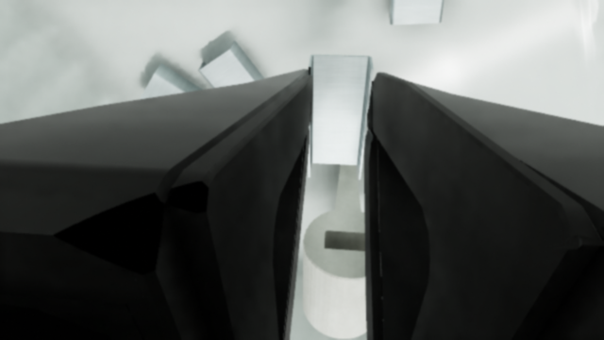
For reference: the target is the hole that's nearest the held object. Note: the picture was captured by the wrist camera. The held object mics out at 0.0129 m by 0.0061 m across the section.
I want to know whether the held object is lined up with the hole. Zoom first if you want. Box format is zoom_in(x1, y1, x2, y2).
zoom_in(130, 0, 470, 340)
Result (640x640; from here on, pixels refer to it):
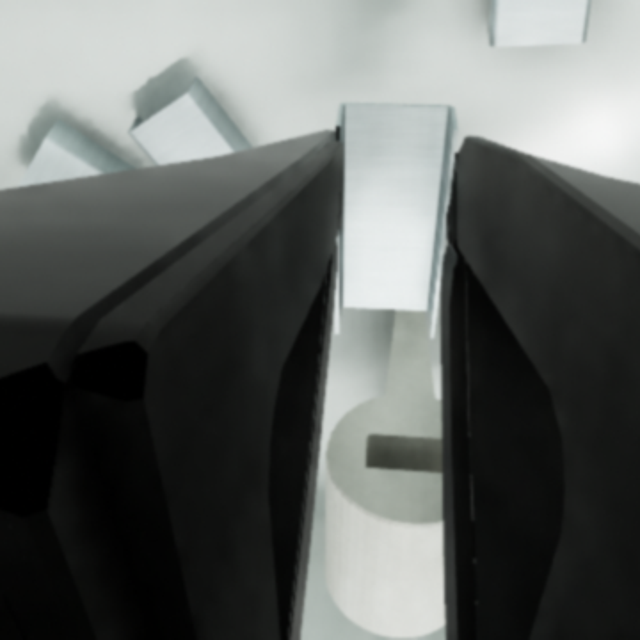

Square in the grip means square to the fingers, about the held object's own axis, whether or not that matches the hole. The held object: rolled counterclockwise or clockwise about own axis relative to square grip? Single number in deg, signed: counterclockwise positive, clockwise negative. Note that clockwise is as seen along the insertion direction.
0

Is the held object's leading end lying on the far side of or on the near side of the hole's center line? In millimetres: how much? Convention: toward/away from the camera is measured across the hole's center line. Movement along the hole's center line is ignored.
far side, 1.7 mm

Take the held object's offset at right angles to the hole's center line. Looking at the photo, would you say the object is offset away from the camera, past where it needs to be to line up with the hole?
Yes

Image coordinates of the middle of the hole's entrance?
[410, 453]

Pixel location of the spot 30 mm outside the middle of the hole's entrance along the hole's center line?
[429, 299]

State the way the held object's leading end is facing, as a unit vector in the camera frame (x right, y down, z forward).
[0.01, 0.77, 0.64]

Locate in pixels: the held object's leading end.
[384, 321]

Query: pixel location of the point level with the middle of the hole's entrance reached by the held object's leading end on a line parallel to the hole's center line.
[375, 440]

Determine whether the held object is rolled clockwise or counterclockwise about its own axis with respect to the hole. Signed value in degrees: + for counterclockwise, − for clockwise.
0

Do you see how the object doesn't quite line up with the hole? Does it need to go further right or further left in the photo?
It needs to go further right.

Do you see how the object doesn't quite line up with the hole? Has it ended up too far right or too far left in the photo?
It's ended up too far left.

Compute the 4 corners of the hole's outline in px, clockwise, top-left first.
[367, 433], [454, 439], [456, 474], [365, 467]

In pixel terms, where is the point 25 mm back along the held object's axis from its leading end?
[394, 151]

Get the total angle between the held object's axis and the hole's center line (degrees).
1°
